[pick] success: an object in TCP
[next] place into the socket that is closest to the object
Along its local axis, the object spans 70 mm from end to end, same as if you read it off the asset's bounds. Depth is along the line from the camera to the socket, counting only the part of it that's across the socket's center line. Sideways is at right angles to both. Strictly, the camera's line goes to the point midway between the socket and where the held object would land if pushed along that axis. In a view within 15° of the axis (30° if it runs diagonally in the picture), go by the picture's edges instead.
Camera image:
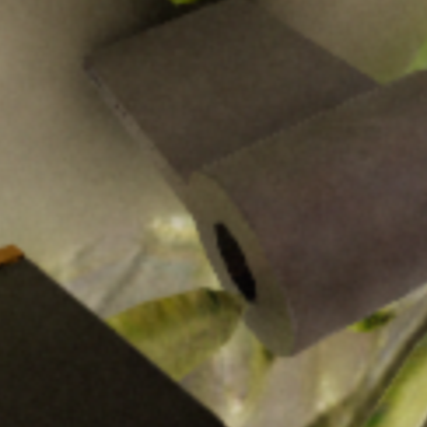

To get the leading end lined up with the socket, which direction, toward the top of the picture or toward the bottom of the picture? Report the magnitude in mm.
Up, 5.4 mm
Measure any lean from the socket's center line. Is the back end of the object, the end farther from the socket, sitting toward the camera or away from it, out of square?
Away from it
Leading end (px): (244, 299)
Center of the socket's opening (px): (235, 263)
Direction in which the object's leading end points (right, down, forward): [0.91, -0.40, 0.12]
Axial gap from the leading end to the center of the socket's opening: 1.2 mm
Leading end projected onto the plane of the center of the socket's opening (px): (251, 296)
